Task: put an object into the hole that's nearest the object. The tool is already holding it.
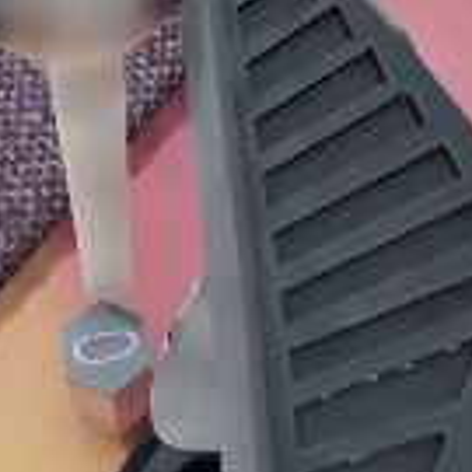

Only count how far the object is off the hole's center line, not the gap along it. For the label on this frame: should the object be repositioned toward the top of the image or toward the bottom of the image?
Bottom
